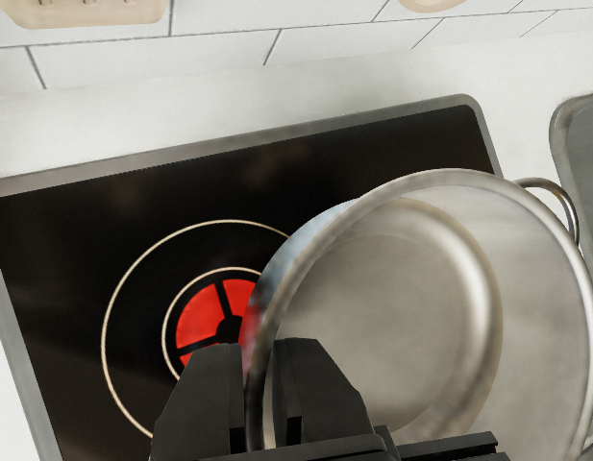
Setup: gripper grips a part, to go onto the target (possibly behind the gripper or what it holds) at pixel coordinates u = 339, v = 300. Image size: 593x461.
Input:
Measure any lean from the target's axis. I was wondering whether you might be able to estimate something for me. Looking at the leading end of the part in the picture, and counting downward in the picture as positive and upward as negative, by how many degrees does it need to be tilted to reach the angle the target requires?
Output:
+9°
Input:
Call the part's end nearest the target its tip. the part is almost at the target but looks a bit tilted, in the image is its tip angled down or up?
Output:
its tip is angled up.
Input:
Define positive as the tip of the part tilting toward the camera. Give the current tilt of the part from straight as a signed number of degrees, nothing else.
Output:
2
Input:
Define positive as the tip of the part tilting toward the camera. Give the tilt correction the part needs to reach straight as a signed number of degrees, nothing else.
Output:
-2
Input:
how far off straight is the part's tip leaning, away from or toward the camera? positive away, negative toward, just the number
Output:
-2°
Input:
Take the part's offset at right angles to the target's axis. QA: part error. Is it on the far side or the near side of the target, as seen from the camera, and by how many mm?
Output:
Near side, 7 mm
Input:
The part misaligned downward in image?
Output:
Yes
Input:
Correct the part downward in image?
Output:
No
